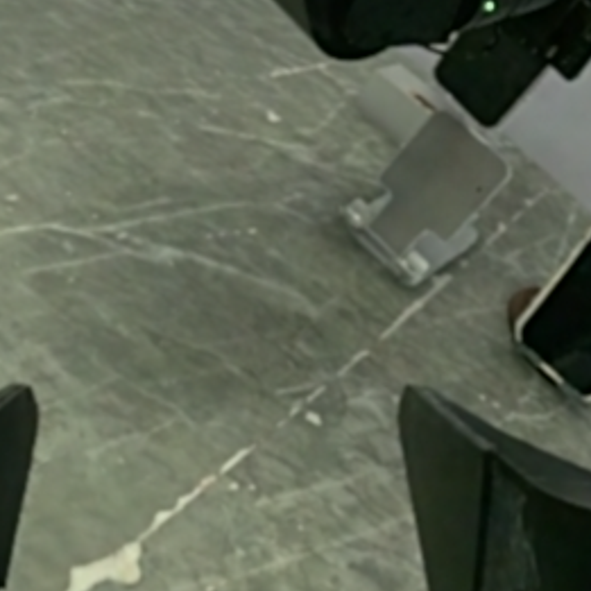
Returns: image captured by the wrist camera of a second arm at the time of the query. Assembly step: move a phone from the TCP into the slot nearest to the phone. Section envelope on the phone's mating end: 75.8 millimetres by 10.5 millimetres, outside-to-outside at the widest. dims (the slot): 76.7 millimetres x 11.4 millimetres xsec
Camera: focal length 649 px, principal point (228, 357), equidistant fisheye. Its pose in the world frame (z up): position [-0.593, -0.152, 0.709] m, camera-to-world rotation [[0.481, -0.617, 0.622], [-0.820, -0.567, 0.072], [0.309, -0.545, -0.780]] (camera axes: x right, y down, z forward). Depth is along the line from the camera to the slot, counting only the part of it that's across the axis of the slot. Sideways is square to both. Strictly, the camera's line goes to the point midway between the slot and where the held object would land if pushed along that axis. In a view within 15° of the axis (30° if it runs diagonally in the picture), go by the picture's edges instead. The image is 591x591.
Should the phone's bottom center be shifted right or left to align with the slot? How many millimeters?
right, 2 mm
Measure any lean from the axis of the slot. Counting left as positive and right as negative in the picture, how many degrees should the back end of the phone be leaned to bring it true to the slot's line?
5°
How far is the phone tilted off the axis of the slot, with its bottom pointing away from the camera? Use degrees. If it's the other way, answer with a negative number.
1
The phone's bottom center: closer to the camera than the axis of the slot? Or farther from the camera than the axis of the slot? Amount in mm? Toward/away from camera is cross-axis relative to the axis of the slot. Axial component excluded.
Can't tell exactly from this view: somewhere between 10 mm closer and 10 mm farther. A closer look or another angle would help.
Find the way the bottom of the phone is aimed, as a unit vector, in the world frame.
[0.03, 0.09, -1.00]
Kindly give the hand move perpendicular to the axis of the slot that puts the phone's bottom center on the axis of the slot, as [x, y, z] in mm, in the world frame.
[-2.6, -2.3, 0.0]
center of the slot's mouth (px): (450, 123)
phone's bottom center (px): (458, 106)
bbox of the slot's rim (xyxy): [412, 93, 488, 155]
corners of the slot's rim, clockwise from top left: (412, 95), (418, 93), (488, 152), (482, 155)
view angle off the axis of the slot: 67°
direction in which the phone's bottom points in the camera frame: [-0.37, 0.48, 0.80]
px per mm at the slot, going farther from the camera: 0.5
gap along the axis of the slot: 16 mm
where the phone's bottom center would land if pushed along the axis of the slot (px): (448, 120)
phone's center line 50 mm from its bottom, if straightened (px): (489, 58)
